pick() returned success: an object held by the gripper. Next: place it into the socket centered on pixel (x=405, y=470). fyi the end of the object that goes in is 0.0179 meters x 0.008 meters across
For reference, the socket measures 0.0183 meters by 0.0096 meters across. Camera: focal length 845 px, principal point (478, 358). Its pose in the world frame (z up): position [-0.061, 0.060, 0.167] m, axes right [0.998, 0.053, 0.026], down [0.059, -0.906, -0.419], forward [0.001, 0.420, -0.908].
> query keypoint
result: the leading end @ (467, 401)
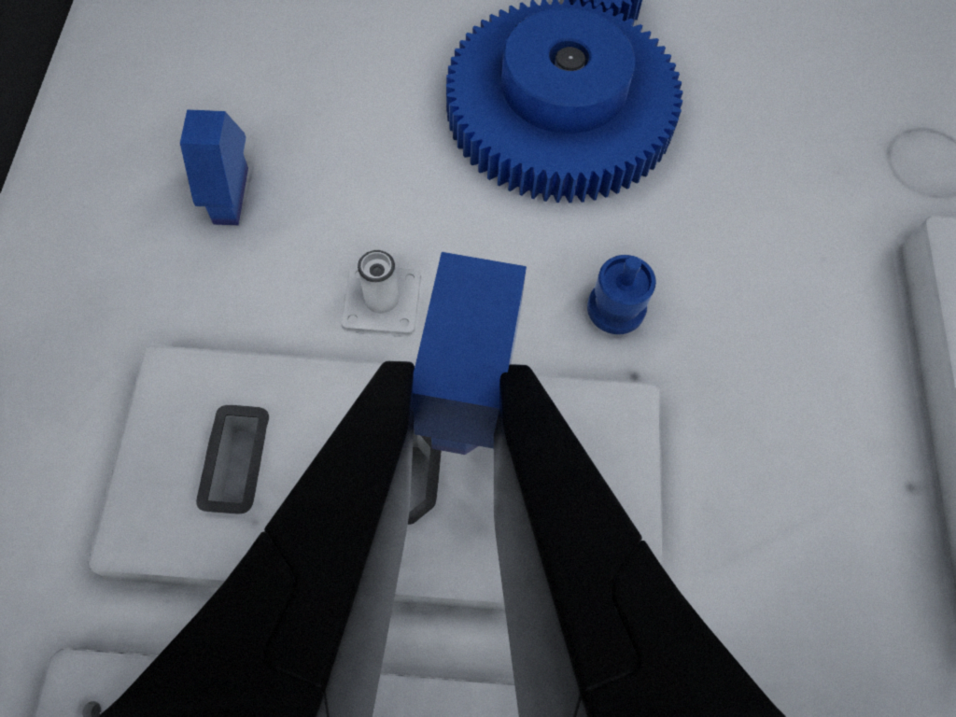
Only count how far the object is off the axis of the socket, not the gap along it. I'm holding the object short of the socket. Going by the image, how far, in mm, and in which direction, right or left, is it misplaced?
12.2 mm, right
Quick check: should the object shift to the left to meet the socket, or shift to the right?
It should shift to the left.
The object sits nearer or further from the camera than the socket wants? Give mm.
Nearer, 4.0 mm.
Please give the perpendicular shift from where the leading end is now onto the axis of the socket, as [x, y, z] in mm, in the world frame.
[-12.7, 2.2, 0.0]
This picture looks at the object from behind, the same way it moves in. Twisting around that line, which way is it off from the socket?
Clockwise.
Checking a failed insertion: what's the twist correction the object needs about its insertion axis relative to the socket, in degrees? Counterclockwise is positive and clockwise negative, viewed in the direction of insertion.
8°
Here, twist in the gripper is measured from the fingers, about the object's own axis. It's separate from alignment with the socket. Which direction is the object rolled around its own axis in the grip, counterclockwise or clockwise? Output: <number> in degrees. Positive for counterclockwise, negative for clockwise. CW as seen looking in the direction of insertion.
-10
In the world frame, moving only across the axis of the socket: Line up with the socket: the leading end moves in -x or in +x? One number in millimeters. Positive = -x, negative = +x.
+12.7
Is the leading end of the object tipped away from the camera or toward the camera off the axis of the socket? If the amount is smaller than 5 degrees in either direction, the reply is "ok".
ok
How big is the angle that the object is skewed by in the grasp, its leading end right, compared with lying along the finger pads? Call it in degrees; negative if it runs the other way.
+1
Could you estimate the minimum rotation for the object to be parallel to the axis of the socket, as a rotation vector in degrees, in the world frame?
[-1, 0, 0]
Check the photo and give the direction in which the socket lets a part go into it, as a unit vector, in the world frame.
[0.00, 0.00, -1.00]
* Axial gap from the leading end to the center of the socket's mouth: 46.9 mm
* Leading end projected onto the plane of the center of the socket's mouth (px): (464, 484)
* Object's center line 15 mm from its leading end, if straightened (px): (468, 362)
